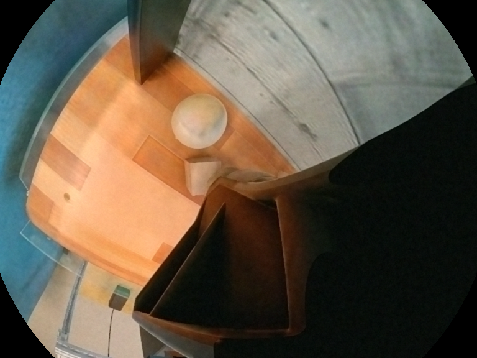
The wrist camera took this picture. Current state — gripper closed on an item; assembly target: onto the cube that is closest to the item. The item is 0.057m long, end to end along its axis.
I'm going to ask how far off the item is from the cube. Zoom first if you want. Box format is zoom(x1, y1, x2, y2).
zoom(160, 130, 270, 240)
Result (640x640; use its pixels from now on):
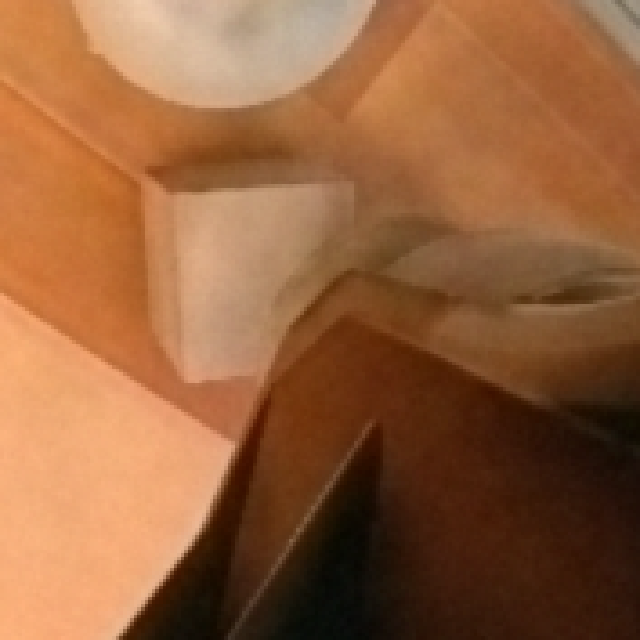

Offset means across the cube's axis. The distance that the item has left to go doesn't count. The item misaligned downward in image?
Yes

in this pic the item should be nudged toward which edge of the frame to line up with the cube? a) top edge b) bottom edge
a

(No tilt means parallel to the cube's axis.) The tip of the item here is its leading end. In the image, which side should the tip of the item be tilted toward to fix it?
Left

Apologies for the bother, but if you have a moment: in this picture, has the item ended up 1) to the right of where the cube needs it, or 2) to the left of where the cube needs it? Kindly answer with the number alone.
1

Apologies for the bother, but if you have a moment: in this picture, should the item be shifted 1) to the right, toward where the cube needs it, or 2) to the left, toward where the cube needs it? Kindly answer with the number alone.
2
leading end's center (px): (400, 359)
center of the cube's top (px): (268, 281)
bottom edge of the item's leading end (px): (404, 492)
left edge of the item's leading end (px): (256, 376)
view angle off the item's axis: 24°
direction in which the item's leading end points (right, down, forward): [-0.37, -0.20, 0.91]
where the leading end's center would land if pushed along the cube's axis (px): (350, 322)
